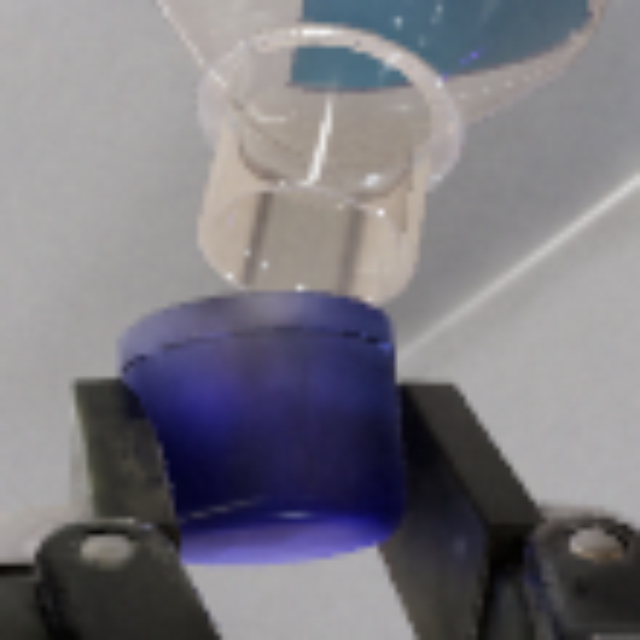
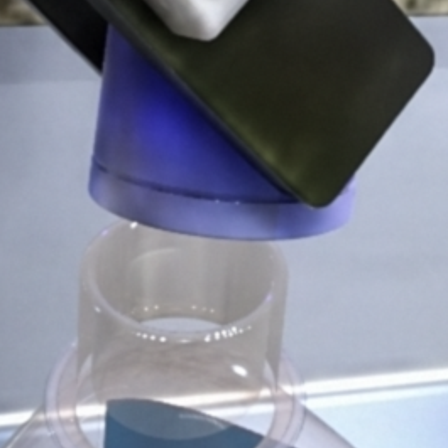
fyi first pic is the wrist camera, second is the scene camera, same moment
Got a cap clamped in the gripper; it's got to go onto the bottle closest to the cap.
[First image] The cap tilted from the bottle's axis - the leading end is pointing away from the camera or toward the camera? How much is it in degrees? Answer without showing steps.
Toward, 13.5 degrees
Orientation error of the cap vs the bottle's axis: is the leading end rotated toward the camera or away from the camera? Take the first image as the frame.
Toward
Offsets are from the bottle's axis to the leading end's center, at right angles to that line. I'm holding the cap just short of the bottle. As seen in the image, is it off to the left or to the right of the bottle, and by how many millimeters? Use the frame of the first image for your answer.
To the left, 3.7 mm
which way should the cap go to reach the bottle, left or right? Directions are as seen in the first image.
right
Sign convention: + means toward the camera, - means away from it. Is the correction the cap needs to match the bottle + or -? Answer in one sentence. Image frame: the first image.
The correction is +.
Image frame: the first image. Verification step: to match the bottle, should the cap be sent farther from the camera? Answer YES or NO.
NO
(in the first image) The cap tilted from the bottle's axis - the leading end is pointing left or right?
Left
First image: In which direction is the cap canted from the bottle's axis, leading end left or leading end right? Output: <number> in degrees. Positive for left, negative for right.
+15.5
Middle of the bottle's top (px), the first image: [306, 249]
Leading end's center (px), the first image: [255, 336]
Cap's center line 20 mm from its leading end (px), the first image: [267, 514]
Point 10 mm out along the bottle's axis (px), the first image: [292, 322]
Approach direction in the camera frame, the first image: [0.28, -0.83, 0.48]
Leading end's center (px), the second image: [220, 200]
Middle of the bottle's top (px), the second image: [184, 268]
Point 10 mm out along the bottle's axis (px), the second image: [189, 199]
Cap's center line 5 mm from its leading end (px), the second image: [225, 157]
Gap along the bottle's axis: 11.5 mm
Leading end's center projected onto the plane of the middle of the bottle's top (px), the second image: [214, 280]
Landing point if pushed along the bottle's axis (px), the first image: [272, 253]
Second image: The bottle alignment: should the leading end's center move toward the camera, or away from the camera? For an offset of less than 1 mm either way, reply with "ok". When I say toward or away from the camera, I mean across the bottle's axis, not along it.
Away
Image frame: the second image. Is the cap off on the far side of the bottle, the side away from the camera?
No
